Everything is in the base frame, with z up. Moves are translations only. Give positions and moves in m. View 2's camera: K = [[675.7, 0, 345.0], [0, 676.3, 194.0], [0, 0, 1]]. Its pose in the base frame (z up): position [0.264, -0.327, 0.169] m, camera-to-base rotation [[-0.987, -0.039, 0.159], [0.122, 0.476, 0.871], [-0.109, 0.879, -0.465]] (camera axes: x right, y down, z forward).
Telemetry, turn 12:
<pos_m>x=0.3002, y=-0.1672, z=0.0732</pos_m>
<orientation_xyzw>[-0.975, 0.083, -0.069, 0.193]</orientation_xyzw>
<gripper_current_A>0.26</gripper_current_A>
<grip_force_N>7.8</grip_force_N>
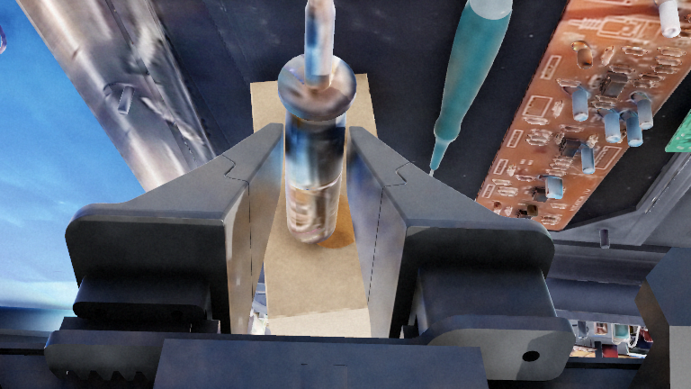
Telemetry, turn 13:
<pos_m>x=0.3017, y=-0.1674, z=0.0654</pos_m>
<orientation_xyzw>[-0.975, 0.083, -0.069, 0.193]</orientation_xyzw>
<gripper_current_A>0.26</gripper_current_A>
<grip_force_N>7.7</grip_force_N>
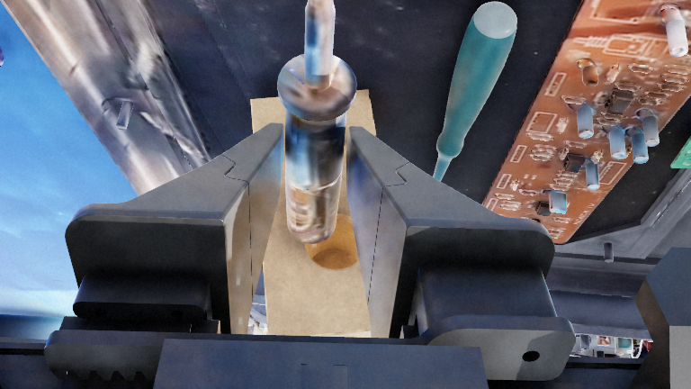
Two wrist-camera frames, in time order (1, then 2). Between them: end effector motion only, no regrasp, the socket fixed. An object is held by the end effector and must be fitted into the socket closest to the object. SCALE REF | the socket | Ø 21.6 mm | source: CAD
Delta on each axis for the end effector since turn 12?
x=0.0015, y=-0.0002, z=-0.0078

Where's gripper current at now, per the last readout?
0.26 A
